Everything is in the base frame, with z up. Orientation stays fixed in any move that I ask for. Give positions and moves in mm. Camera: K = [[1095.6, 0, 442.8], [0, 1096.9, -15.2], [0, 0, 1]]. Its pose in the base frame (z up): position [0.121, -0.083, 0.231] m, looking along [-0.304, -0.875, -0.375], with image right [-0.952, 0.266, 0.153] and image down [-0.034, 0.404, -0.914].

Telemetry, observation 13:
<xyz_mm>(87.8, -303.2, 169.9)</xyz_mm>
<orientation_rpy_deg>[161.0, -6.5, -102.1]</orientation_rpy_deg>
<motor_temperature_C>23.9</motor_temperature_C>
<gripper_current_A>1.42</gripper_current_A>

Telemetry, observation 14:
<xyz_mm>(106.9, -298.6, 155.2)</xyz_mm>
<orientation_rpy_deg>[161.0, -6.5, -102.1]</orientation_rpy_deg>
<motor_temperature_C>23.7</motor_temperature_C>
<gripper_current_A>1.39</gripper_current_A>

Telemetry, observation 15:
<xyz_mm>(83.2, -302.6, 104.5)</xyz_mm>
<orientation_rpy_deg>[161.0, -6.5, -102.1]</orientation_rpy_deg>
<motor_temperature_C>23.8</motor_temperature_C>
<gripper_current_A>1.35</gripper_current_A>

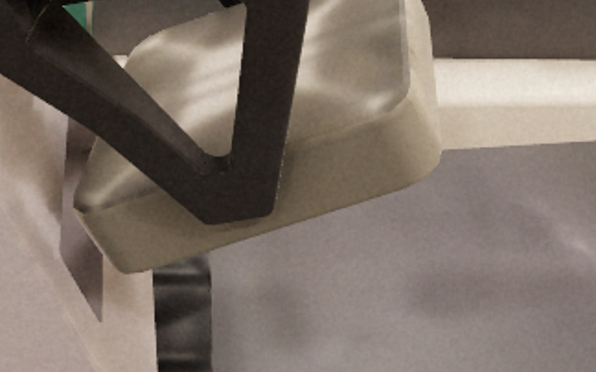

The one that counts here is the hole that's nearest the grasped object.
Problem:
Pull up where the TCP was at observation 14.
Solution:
(106.9, -298.6, 155.2)
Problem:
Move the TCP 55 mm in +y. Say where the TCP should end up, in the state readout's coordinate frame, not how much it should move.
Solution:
(83.2, -247.6, 104.5)
